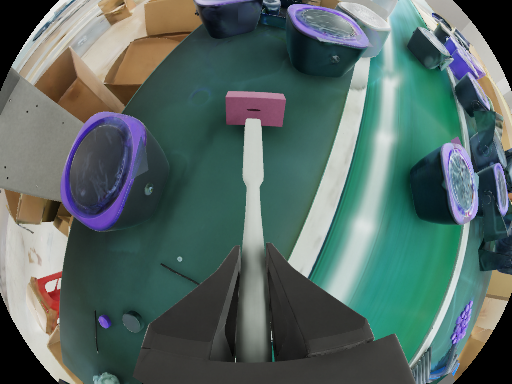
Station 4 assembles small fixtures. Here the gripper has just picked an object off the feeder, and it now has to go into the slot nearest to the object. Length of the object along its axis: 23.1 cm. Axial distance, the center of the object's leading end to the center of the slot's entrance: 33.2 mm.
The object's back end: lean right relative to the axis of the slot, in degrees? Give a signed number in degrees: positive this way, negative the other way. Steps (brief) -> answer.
Leading end at (253, 118)
50 mm back along its center line: (253, 144)
If it were straight, that would be at (252, 140)
The difference has a component of 0.6 px right
At about 1.05 px/mm, that's 0.6 / 1.05 = 0.6 mm
Its back end leans asin(0.6 / 50) = 1° that way, so its leading end points left
So: 1
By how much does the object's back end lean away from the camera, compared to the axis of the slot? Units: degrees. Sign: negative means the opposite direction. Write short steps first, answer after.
If it were straight, the object would be seen about 24° from end-on
It's seen about 29° from end-on
Its back end leans 29 - 24 = 5° farther from the camera, so its leading end points closer to the camera
So: 5
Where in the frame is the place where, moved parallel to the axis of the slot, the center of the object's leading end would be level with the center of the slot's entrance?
(253, 108)
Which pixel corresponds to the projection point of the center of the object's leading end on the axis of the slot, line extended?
(253, 120)
